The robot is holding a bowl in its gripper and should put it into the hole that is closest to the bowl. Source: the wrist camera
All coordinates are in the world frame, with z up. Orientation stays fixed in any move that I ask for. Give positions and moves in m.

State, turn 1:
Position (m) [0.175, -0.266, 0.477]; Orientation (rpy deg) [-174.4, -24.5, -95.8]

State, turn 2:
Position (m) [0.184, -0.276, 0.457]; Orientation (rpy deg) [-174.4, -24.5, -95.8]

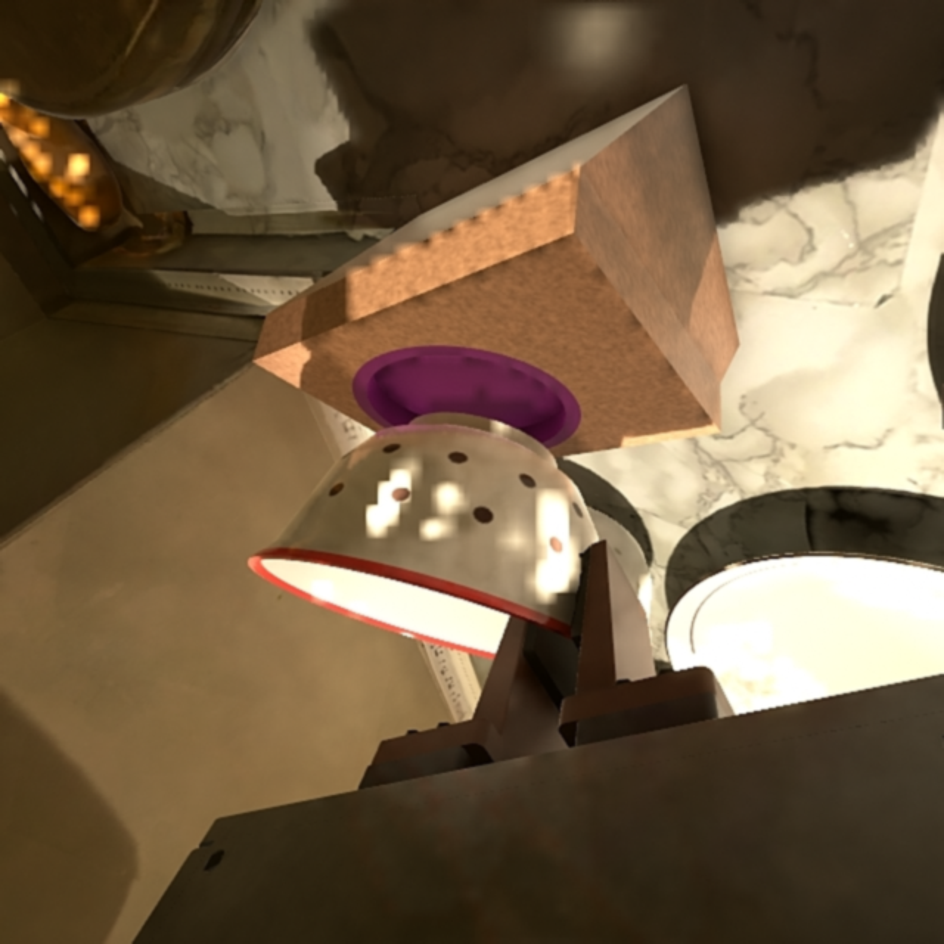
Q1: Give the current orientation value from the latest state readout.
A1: [-174.4, -24.5, -95.8]
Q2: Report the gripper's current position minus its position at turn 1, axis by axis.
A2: [0.009, -0.010, -0.020]
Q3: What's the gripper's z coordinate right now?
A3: 0.457 m
